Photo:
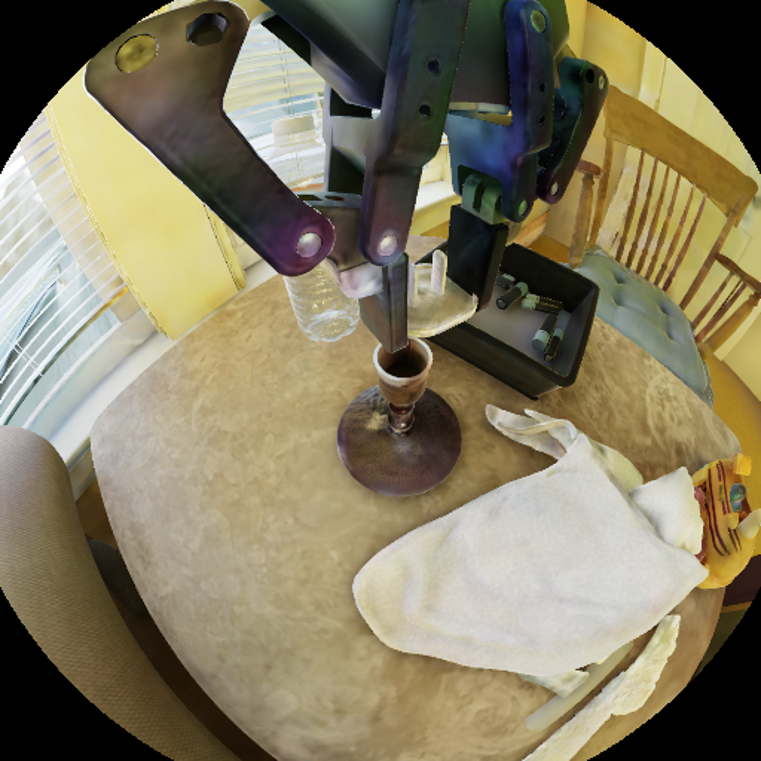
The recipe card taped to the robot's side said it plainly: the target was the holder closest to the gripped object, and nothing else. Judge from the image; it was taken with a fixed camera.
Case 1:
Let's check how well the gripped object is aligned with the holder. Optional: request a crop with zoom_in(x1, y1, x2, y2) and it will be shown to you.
zoom_in(310, 210, 560, 460)
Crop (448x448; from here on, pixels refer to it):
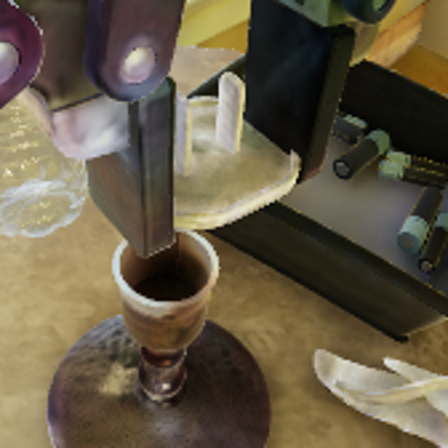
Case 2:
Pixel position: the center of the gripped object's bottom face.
(202, 161)
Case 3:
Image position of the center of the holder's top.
(166, 263)
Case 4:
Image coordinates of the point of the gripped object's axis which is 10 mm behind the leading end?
(205, 123)
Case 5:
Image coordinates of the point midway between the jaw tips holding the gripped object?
(209, 186)
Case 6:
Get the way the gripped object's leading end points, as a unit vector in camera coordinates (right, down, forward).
[0.05, 0.56, 0.83]
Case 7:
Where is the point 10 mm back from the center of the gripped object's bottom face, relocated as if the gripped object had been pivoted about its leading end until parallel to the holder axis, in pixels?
(206, 122)
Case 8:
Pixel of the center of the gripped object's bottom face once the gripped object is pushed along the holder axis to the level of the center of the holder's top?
(191, 284)
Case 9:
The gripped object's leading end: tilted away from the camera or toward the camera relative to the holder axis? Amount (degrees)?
Away, 1 deg
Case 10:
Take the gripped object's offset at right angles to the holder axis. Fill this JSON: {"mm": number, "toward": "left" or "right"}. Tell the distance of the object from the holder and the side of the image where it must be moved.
{"mm": 7, "toward": "left"}
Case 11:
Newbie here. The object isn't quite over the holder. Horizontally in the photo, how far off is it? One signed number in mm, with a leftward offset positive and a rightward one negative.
-7 mm
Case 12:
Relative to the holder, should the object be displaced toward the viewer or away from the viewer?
Away from the viewer
